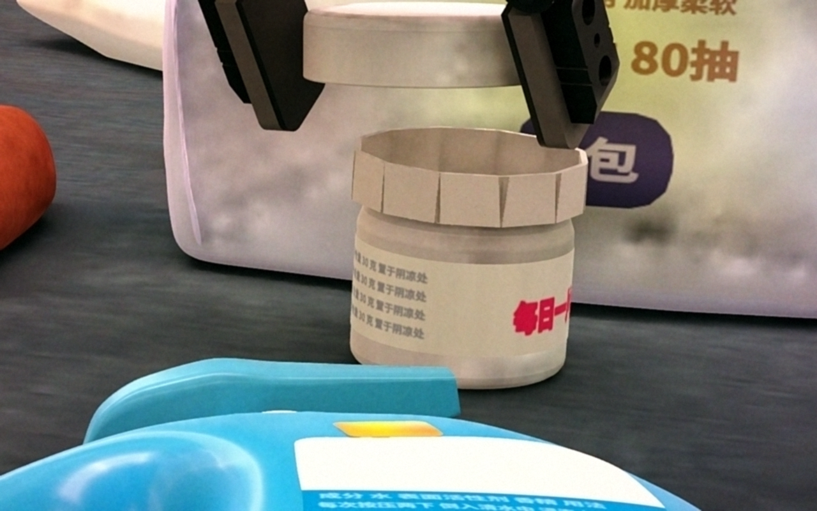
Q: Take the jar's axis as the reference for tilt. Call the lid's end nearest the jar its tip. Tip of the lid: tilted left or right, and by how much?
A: Right by 3°
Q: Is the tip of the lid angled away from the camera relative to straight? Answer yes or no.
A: no
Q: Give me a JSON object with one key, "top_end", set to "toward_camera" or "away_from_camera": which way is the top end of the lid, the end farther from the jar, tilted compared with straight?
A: {"top_end": "away_from_camera"}
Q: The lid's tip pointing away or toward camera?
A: toward
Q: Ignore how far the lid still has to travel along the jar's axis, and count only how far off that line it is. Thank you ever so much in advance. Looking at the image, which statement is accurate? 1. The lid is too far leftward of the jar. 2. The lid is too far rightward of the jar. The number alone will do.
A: 1
